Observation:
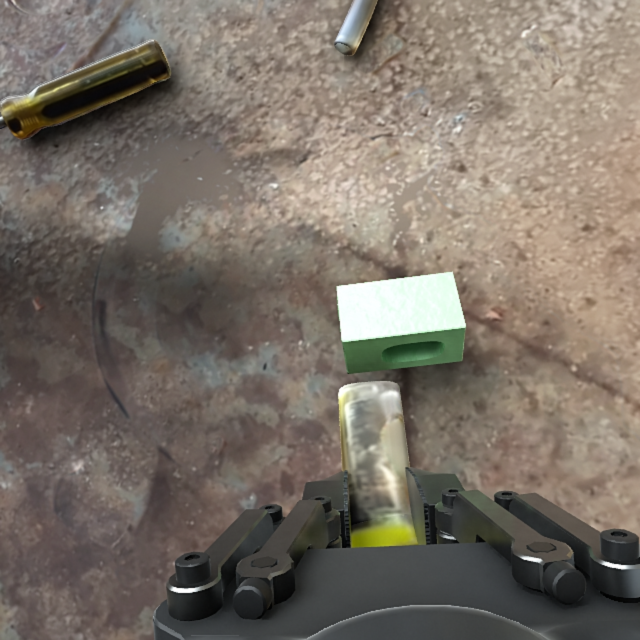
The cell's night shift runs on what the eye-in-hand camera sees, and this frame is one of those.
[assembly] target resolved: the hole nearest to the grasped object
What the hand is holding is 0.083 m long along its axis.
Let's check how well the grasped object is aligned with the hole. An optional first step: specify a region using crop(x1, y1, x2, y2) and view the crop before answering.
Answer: crop(170, 250, 520, 600)
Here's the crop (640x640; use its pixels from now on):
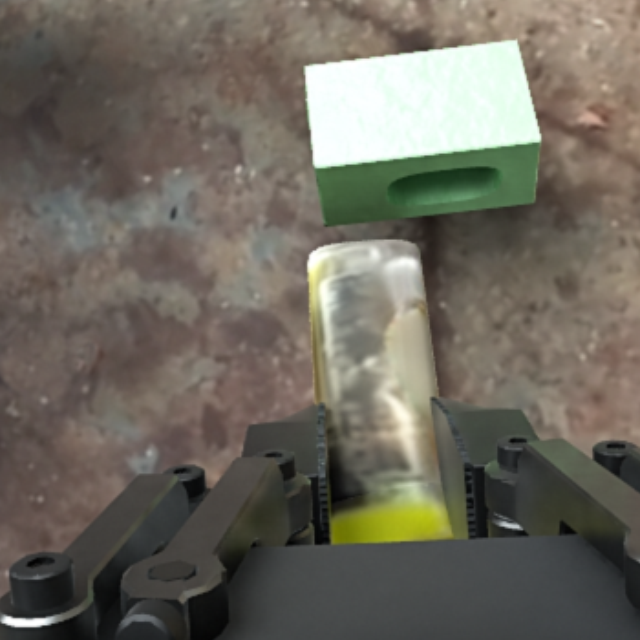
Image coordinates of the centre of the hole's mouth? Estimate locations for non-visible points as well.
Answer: (444, 186)
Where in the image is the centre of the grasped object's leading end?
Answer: (362, 254)
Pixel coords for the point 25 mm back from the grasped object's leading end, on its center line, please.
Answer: (372, 351)
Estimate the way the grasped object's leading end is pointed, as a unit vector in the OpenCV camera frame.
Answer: [-0.03, -0.72, 0.69]
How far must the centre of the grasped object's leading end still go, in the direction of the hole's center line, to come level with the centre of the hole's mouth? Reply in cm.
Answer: 1.10 cm
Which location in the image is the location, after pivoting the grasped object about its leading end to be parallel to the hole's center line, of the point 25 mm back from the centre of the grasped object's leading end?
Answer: (374, 358)
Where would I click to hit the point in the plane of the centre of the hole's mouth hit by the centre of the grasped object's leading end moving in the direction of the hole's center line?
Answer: (357, 212)
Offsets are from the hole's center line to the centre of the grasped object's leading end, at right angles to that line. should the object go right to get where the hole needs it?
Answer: yes
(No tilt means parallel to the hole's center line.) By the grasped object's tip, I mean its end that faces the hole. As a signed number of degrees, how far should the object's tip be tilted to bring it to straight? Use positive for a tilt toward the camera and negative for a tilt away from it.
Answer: +7°
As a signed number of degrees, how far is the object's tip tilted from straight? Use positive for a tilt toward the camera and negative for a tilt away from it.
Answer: -7°
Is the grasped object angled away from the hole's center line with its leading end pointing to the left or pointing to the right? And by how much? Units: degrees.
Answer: 0°
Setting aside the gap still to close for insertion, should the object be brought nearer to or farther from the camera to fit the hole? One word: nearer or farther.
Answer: nearer
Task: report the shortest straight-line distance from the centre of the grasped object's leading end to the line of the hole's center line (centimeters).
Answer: 2.06
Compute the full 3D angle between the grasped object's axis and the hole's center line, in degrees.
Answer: 7
